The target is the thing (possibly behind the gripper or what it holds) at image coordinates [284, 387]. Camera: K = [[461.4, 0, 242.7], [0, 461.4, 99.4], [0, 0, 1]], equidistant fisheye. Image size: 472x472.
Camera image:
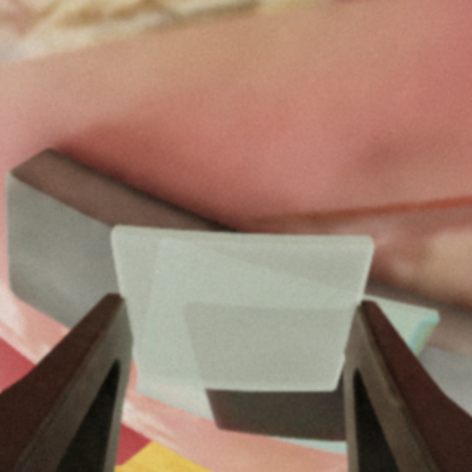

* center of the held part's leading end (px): (239, 320)
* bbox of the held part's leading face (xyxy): [113, 224, 372, 382]
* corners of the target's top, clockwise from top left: (181, 308), (378, 314), (370, 443), (215, 432)
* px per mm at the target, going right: 3.6
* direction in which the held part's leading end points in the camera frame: [0.03, -0.36, 0.93]
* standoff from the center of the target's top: 8.2 mm
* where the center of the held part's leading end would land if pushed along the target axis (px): (247, 299)
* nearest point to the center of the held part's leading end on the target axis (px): (279, 408)
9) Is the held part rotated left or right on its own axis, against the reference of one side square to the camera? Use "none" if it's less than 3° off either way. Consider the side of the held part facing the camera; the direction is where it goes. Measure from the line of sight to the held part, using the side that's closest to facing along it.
none
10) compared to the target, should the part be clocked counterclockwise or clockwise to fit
counterclockwise
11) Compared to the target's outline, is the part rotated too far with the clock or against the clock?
with
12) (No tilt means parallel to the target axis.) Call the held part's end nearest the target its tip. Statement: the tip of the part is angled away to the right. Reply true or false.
false
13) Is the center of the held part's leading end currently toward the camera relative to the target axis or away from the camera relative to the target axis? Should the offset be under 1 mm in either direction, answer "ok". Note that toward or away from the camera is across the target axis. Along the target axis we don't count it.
toward
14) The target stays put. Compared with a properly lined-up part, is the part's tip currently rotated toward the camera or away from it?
The tip is rotated 4.5° toward the camera.
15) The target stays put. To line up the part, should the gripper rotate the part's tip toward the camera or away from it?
Rotate the tip 4.5° away from the camera.
